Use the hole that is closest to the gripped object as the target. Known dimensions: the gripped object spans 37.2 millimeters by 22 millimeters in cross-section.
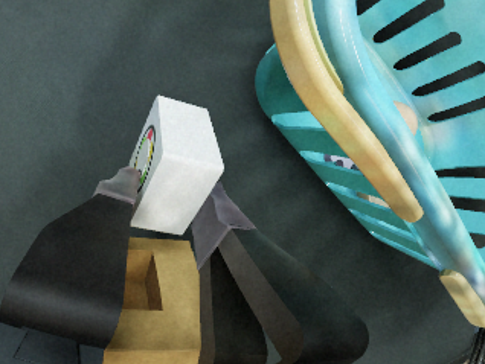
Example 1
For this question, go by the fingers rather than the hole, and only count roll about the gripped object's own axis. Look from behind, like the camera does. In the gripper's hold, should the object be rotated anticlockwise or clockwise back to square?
It should be rotated clockwise by 5 degrees.

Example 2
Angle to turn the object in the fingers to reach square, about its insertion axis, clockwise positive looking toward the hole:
+5°

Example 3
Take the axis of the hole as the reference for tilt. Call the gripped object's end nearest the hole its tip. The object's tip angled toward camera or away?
away

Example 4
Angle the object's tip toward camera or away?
toward

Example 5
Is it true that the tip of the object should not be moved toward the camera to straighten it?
No

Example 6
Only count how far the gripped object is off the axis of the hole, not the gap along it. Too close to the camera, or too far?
Too far.

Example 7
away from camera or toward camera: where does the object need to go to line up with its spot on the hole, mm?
toward camera, 12.4 mm

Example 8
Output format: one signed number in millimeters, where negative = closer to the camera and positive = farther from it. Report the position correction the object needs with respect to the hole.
-12.4

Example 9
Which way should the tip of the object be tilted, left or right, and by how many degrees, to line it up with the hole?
Right, 10 degrees
